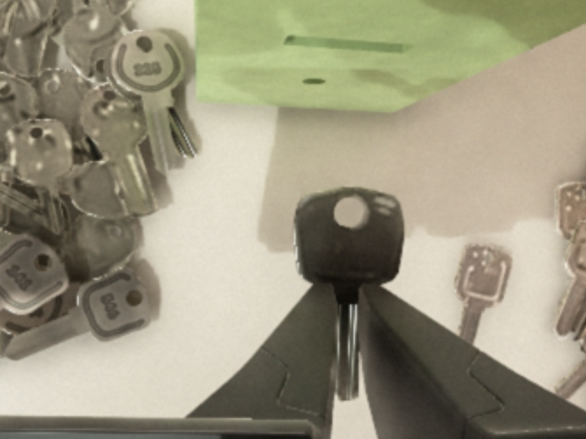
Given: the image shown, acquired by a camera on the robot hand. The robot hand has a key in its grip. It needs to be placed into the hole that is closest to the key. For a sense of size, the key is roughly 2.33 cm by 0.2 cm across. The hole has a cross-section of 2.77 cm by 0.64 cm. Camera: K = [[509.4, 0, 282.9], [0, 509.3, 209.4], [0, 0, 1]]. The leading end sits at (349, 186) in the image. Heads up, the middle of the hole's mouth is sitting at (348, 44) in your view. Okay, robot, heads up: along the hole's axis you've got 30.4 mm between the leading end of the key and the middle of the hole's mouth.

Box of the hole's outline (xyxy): [282, 35, 416, 53]
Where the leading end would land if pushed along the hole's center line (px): (353, 40)
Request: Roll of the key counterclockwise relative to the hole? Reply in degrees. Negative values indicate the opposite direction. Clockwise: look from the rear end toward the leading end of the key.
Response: 9.3
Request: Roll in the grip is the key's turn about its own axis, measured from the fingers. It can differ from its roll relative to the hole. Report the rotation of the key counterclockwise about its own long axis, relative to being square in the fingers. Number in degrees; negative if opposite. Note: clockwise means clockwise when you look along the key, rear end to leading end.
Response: -0.7
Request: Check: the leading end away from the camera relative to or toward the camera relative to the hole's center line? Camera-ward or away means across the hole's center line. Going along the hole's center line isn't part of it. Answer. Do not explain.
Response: Toward
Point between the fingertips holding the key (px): (340, 307)
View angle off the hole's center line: 72.8 degrees
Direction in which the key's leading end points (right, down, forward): [0.01, -0.99, -0.11]
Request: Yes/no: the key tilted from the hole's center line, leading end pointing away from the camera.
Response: No
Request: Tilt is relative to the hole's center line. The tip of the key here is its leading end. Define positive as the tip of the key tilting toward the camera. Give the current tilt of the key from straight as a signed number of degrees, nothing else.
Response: 5.6
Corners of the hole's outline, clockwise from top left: (287, 35), (416, 45), (404, 53), (282, 44)
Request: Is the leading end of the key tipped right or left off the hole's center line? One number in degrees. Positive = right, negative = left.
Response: 0.0
